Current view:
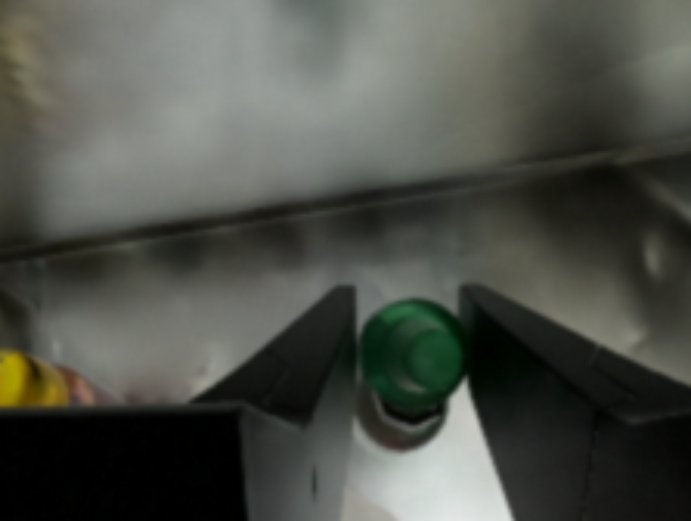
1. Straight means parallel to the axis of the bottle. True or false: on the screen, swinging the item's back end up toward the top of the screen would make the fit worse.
False

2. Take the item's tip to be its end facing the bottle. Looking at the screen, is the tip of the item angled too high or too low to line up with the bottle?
Too high

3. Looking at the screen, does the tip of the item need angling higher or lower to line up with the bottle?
Lower

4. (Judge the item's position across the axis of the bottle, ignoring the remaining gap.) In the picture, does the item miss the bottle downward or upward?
It misses upward in the picture.

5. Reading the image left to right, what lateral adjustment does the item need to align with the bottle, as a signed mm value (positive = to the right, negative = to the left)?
+1 mm

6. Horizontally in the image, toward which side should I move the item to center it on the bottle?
The right.

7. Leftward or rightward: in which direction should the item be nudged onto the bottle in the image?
Rightward
